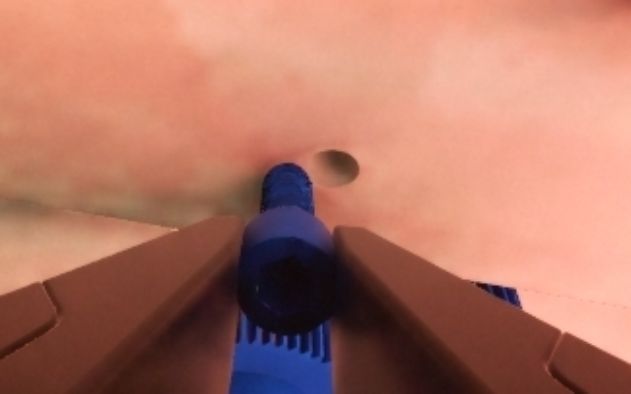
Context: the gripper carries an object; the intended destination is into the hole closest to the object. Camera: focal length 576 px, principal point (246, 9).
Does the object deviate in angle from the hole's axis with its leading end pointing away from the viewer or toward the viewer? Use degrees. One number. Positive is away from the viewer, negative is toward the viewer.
25
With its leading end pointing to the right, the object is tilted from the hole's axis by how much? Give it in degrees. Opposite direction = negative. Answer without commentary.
-1
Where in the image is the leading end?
(287, 186)
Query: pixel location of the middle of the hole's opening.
(331, 170)
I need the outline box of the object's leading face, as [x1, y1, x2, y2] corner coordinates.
[262, 162, 312, 209]
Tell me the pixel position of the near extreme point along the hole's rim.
(331, 150)
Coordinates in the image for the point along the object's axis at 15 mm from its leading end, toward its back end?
(287, 232)
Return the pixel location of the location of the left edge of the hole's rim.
(304, 170)
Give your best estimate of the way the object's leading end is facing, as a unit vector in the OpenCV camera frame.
[0.07, -0.12, 0.99]
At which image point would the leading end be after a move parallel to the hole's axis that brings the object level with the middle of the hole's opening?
(287, 169)
